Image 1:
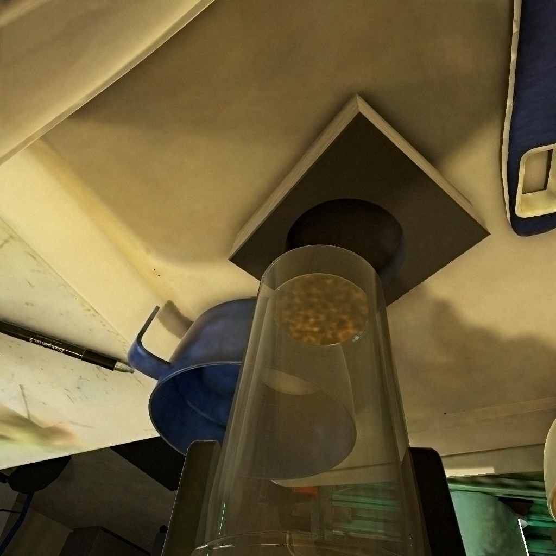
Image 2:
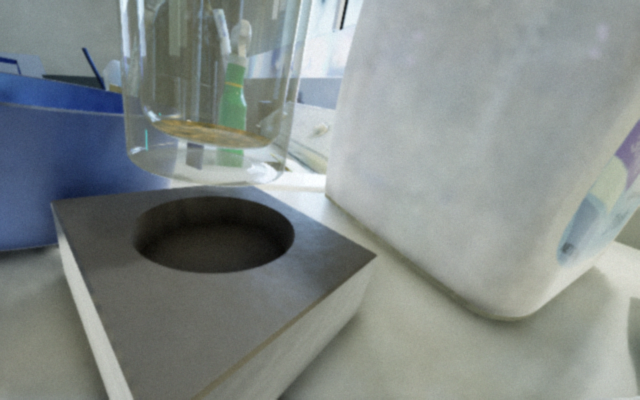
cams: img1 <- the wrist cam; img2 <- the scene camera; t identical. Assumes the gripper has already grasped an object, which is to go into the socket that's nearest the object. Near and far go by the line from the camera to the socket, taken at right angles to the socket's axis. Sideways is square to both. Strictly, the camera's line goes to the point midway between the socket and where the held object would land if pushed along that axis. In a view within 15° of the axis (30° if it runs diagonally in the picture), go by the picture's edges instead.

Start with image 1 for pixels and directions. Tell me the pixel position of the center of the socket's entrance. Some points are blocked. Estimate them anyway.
(344, 253)
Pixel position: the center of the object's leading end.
(319, 293)
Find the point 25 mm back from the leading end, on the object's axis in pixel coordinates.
(318, 343)
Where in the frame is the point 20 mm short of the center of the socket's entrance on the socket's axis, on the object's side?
(345, 284)
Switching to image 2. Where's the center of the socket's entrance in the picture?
(223, 224)
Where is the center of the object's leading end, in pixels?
(215, 163)
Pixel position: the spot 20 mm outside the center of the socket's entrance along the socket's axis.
(228, 165)
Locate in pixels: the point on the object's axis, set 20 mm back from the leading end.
(219, 100)
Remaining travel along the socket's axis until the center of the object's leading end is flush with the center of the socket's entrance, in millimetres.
17 mm
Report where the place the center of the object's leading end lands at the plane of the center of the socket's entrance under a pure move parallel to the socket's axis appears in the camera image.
(212, 210)
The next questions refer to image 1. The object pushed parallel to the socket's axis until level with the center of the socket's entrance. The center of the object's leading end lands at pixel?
(321, 266)
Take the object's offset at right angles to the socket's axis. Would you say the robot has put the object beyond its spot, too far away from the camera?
Yes
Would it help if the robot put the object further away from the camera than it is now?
No
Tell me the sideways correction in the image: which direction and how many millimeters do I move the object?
Right, 9 mm
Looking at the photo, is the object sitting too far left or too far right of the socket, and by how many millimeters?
Too far left, 9 mm
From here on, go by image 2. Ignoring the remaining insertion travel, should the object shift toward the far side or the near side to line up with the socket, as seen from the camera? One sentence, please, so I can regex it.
It should shift toward the near side.
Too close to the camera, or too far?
Too far.
